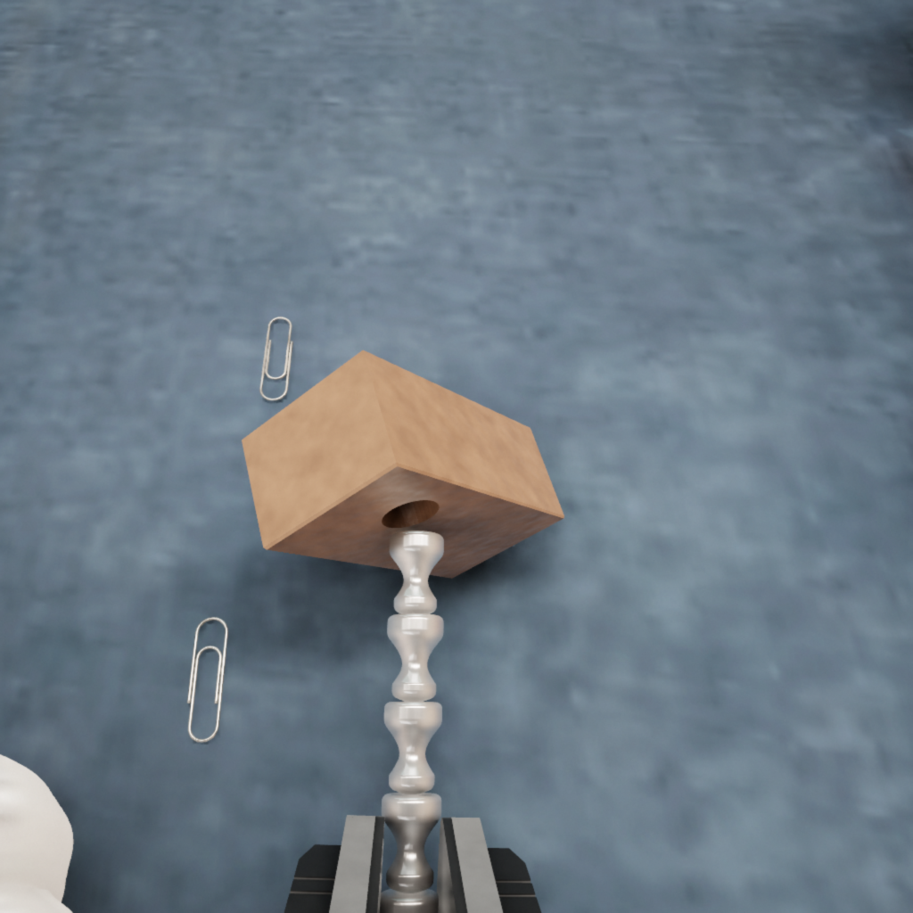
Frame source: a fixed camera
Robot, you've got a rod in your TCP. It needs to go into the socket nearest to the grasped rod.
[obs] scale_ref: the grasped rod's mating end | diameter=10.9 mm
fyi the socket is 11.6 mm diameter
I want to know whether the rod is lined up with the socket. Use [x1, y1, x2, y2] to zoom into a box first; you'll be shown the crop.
[320, 420, 600, 700]
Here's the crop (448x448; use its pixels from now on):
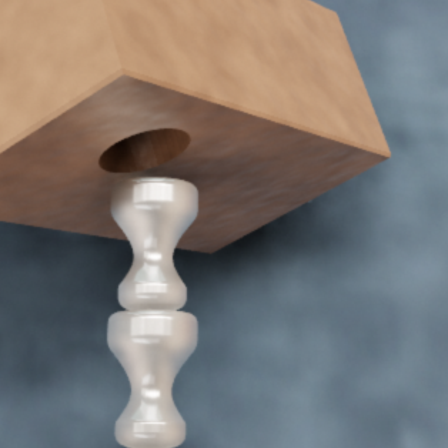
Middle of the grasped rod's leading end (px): [154, 184]
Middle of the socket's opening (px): [144, 151]
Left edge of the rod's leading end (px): [111, 184]
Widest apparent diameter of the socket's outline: 95 px
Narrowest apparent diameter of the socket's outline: 37 px
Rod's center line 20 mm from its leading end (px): [151, 347]
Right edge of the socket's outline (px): [190, 137]
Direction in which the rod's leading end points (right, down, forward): [0.01, -0.95, 0.31]
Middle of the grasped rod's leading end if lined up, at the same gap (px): [149, 167]
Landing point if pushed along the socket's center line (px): [150, 168]
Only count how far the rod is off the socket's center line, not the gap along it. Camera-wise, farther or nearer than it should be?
Farther
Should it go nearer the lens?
Yes
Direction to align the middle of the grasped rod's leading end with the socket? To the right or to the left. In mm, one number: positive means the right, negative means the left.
0.0
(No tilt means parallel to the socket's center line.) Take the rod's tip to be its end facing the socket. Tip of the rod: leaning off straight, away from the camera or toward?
Toward
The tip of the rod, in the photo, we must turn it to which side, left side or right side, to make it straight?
left
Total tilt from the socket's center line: 19.1°
